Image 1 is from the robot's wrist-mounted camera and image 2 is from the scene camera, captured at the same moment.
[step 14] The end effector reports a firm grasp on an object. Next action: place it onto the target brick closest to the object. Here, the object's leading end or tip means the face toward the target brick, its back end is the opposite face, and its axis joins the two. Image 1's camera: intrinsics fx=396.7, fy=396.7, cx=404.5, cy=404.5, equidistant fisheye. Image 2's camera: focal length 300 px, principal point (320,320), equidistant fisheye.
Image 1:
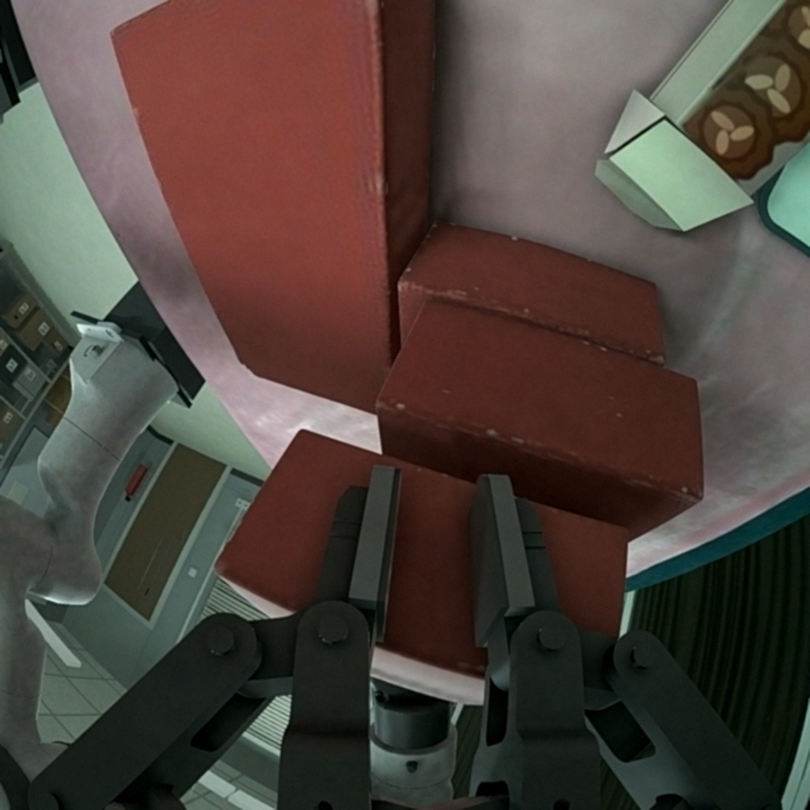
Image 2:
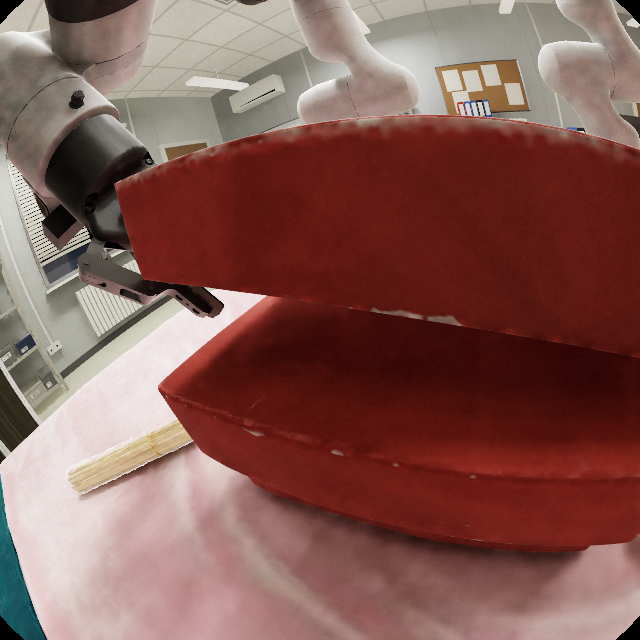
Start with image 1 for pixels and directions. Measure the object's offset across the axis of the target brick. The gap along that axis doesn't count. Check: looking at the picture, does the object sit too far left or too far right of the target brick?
Too far left

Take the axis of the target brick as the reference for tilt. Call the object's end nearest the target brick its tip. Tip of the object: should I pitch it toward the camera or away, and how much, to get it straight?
Toward, 9.9°

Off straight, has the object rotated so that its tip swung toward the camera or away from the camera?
Away from the camera
